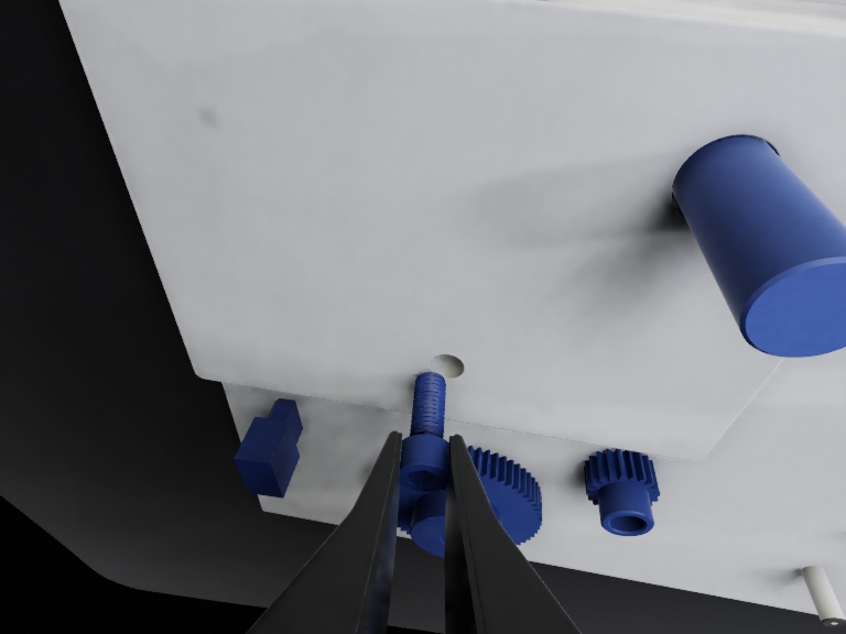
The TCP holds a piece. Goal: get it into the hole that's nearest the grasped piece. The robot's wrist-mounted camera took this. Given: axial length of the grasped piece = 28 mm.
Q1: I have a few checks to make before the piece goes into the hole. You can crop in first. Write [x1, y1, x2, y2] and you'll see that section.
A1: [330, 320, 520, 510]
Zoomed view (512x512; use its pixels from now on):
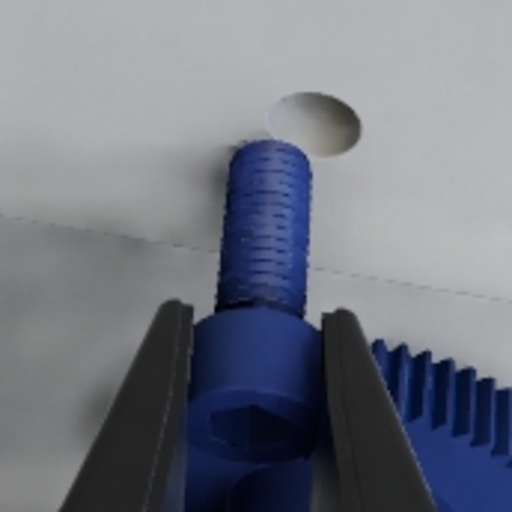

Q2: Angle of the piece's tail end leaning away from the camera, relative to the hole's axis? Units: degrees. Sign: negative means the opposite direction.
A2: 2

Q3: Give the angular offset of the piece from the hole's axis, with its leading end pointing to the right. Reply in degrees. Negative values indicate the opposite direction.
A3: -5

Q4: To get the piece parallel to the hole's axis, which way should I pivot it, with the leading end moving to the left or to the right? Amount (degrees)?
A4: Right, 5 degrees
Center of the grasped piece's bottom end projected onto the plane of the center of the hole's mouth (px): (272, 158)
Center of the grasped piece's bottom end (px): (271, 166)
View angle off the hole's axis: 47 degrees
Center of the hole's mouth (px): (314, 126)
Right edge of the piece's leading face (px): (313, 171)
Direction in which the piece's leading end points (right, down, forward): [0.07, -0.69, 0.72]

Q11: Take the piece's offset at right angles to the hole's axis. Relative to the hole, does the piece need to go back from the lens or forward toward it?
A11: Forward toward the lens, 5.6 mm.

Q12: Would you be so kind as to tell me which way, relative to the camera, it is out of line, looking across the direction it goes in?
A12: Away from the camera
